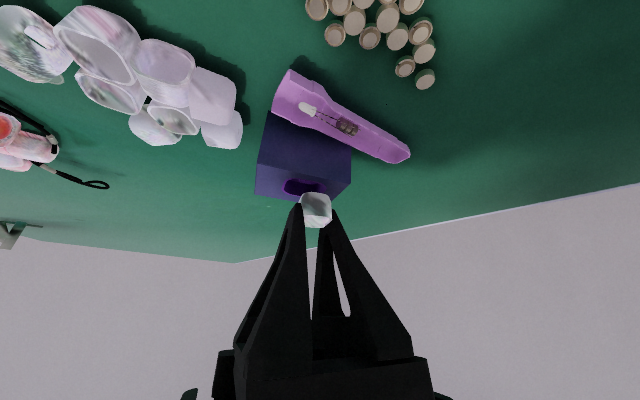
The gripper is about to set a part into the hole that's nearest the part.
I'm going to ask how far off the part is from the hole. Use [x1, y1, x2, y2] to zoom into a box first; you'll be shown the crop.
[270, 140, 370, 240]
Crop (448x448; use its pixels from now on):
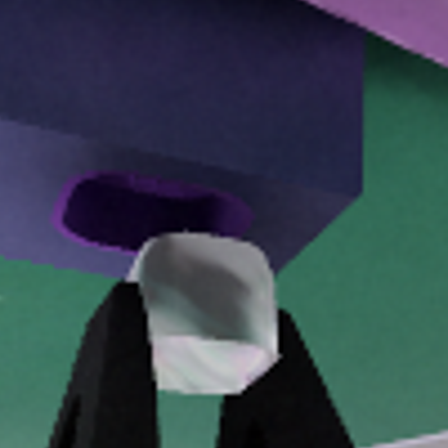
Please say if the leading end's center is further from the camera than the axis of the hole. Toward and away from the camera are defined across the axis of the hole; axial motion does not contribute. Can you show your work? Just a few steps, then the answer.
Leading end at x=196, y=258, hole at x=150, y=220
Gap along the axis ≈ 2.4 mm
Pushed straight in, it lands at x=198, y=243
Its miss has a component of 17.9 px further from the camera
Scale that way ≈ 2.97 px/mm
Offset = 17.9 / 2.97 = 6.0 mm
Answer: Yes
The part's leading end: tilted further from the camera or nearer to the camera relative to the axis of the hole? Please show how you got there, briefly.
Leading end at x=196, y=258
10 mm back along its center line: x=197, y=322
If it were straight, that would be at x=191, y=324
The difference has a component of 2.5 px nearer to the camera
At about 2.39 px/mm, that's 2.5 / 2.39 = 1.0 mm
Its rear end leans asin(1.0 / 10) = 6° that way, so its leading end points further from the camera
Answer: Further
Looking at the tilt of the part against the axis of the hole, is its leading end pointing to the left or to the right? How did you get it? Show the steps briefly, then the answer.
Leading end at x=196, y=258
10 mm back along its center line: x=197, y=322
If it were straight, that would be at x=191, y=324
The difference has a component of 5.5 px to the right
At about 7.28 px/mm, that's 5.5 / 7.28 = 0.8 mm
Its rear end leans asin(0.8 / 10) = 5° that way, so its leading end points to the left
Answer: Left
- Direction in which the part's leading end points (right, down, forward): [-0.01, -0.88, 0.47]
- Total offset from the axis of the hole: 9.2 mm
